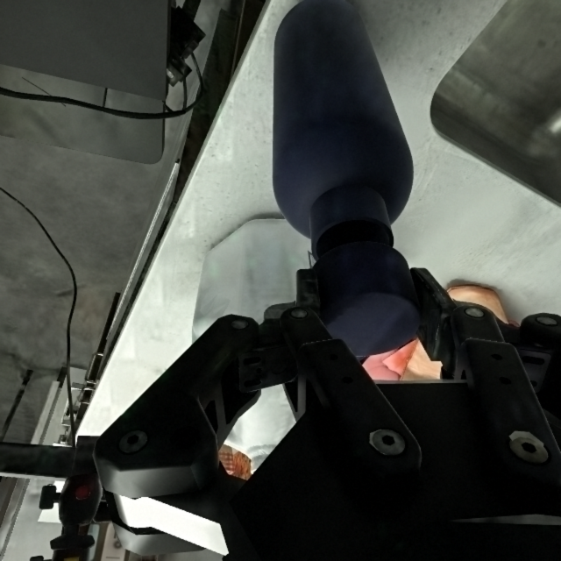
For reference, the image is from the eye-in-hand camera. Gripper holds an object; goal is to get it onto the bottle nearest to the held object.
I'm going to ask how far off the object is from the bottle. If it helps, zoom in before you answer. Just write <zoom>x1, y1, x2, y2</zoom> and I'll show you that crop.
<zoom>240, 180, 440, 380</zoom>
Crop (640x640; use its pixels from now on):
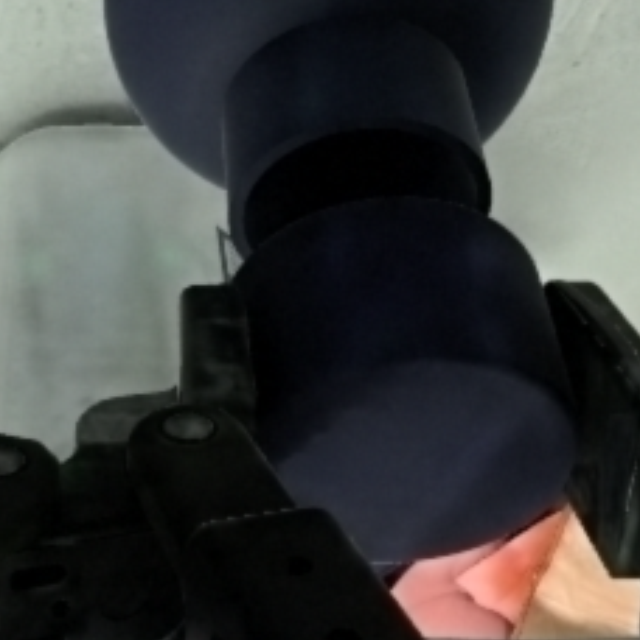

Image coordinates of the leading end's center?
(377, 309)

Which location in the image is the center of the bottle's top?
(358, 214)

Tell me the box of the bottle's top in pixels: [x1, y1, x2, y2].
[229, 116, 490, 298]

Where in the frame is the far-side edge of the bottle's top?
(372, 296)

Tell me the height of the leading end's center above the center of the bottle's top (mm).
14 mm

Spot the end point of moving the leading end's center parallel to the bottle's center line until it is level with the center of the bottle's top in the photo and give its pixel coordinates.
(365, 232)

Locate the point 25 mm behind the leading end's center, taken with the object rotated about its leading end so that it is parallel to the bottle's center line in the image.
(403, 465)

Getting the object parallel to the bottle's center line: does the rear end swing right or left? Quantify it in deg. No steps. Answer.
0 degrees

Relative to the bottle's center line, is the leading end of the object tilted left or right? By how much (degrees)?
0 degrees

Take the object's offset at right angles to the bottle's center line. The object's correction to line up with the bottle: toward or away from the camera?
Toward

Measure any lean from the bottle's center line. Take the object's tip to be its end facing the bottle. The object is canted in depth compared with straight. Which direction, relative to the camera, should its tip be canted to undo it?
Toward the camera

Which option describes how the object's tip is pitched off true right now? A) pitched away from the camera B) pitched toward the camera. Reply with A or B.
A
